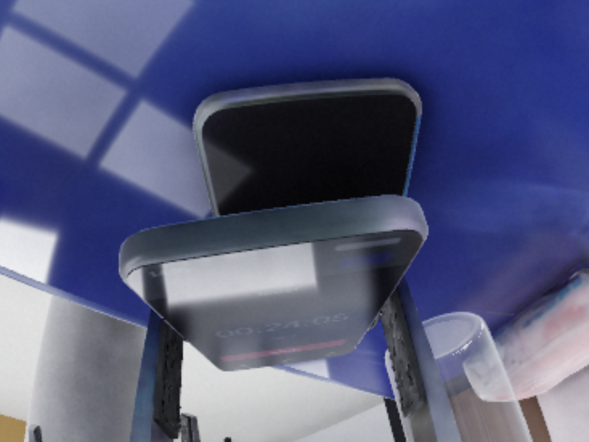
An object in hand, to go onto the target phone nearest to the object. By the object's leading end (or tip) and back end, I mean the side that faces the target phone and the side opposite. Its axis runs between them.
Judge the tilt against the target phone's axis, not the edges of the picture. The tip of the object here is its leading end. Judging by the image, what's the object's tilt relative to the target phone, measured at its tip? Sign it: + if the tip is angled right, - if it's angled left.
2°
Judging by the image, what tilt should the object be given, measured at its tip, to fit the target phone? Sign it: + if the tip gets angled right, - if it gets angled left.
-2°
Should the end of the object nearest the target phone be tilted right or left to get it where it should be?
left
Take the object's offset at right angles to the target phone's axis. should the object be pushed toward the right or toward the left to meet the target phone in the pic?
toward the right
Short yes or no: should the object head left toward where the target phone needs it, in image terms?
No
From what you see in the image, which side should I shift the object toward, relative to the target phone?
The right
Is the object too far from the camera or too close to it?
Too close to the camera, by 6.8 mm.
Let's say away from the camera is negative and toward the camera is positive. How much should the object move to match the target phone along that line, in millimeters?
-6.8 mm
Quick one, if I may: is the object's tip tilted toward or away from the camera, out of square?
Toward
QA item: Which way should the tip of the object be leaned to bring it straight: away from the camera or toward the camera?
The tip should be leaned 16° away from the camera.
